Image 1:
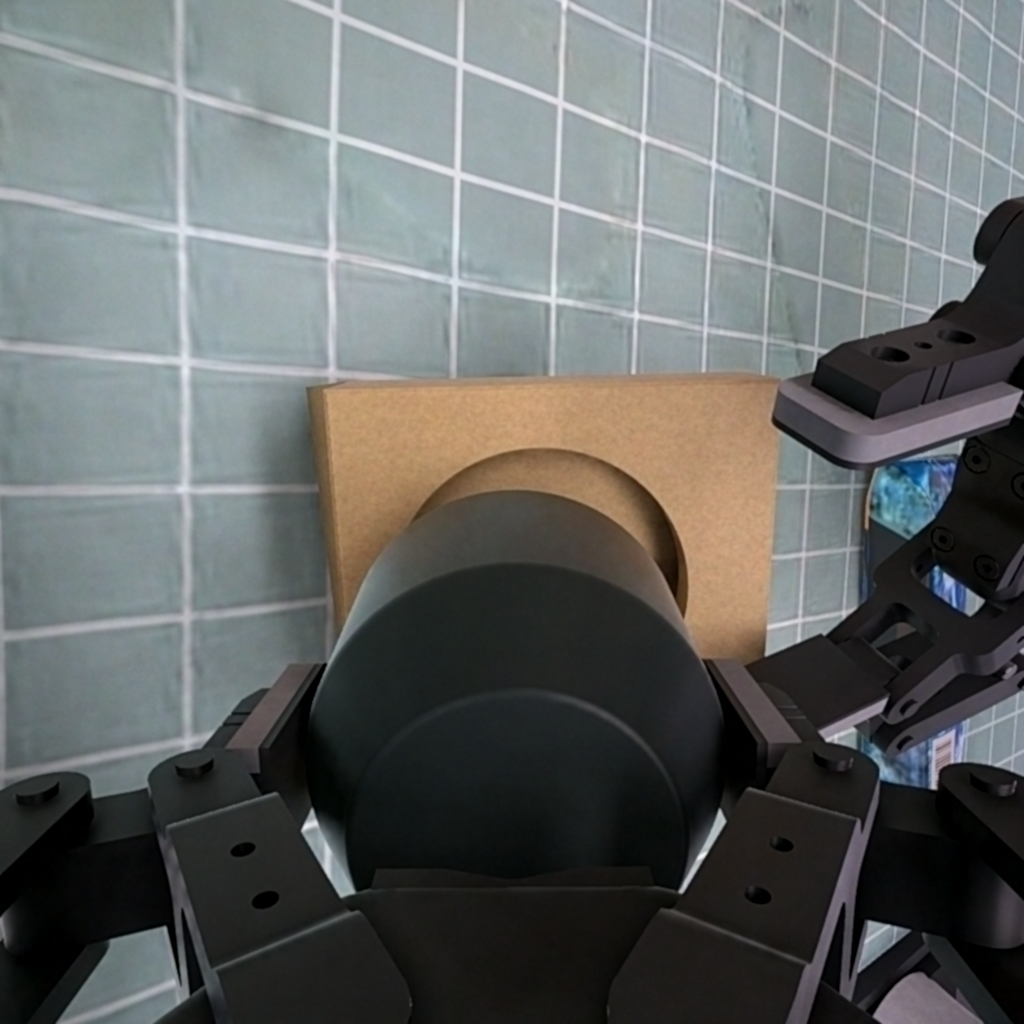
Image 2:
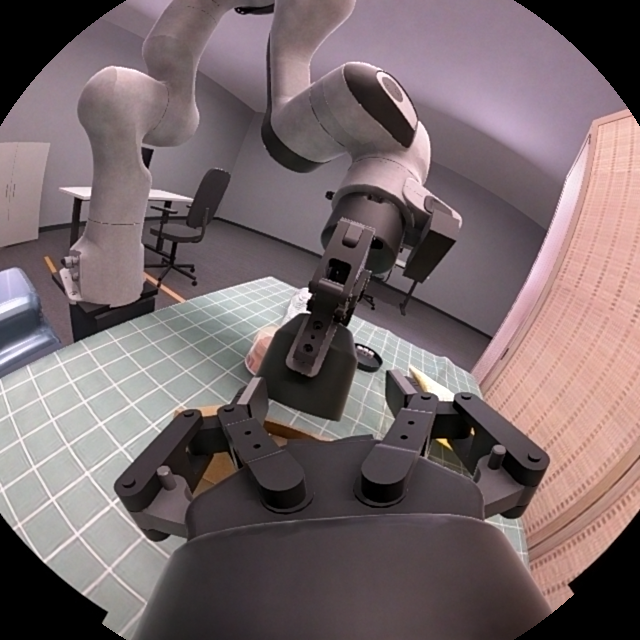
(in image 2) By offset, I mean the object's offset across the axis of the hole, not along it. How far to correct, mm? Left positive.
-4 mm
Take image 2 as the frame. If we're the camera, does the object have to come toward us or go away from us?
toward us
